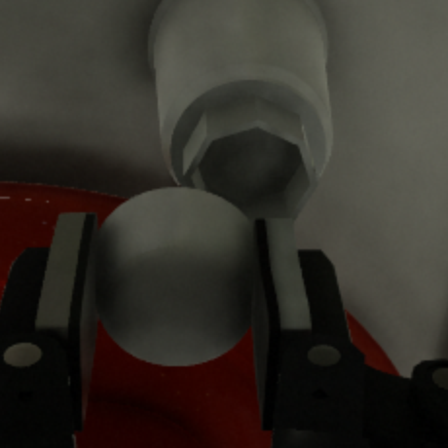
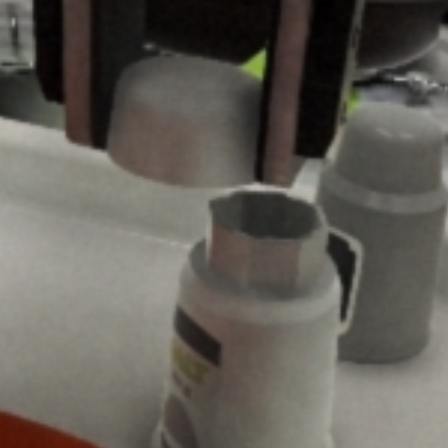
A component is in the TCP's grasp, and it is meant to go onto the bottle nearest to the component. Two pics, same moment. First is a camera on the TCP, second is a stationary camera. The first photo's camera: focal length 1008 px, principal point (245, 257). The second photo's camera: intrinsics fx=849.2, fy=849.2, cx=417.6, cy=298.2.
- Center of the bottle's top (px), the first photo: (251, 180)
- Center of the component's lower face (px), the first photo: (177, 262)
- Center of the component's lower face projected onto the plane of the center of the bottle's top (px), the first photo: (178, 221)
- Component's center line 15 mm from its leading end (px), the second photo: (198, 80)
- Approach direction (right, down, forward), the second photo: [-0.18, 0.85, 0.50]
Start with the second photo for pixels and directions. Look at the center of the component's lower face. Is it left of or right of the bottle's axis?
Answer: Left
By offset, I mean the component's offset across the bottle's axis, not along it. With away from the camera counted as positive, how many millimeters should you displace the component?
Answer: 6.2 mm
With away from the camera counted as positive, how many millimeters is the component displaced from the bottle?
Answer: -6.2 mm
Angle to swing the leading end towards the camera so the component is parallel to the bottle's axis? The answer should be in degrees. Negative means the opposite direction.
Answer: -1
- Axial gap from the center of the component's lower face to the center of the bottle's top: 14.2 mm
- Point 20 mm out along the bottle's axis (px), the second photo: (278, 126)
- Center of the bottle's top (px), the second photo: (269, 214)
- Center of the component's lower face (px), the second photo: (193, 155)
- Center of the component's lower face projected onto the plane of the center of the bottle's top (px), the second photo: (190, 220)
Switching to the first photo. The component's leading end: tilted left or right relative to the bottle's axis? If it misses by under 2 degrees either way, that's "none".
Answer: none
